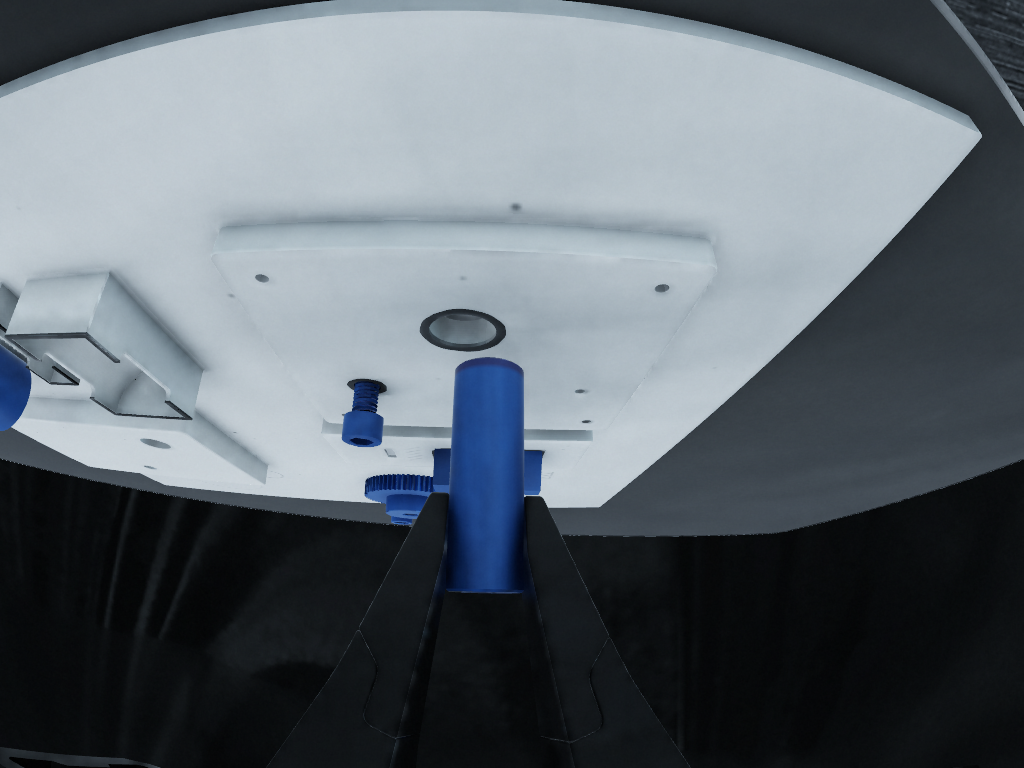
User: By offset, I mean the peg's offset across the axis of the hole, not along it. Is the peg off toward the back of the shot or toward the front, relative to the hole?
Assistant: Toward the front
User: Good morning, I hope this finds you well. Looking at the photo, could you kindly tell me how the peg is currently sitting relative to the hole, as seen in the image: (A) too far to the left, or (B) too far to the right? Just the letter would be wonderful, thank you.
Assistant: B
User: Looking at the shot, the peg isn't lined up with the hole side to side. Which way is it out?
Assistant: Right
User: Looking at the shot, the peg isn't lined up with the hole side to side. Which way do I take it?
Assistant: Left
